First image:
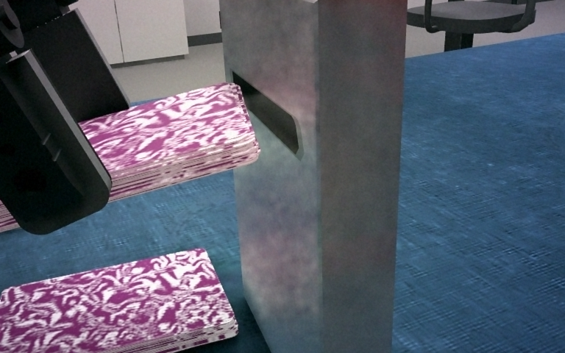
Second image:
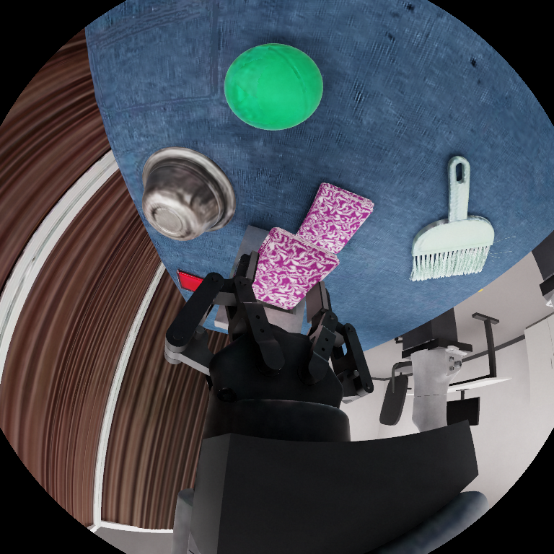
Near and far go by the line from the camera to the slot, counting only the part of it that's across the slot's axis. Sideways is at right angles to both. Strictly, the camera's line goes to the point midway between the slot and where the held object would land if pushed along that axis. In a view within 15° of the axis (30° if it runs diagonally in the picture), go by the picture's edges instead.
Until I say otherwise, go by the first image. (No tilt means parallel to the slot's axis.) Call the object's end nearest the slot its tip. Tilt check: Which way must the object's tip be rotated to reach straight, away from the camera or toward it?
The tip must be rotated 12.5° away from the camera.
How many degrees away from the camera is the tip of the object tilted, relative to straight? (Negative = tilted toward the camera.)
-12.5°
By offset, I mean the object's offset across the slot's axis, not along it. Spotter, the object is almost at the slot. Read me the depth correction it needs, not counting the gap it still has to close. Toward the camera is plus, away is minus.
-2.5 mm
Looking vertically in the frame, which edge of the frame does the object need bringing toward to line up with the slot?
The top edge
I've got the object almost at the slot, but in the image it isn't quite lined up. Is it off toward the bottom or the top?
bottom
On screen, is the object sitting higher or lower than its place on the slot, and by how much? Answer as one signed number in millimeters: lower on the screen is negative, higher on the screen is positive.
-2.0 mm
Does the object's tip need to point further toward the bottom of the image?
Yes
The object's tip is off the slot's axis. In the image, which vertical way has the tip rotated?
Up
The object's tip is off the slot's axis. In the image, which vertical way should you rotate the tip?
Down
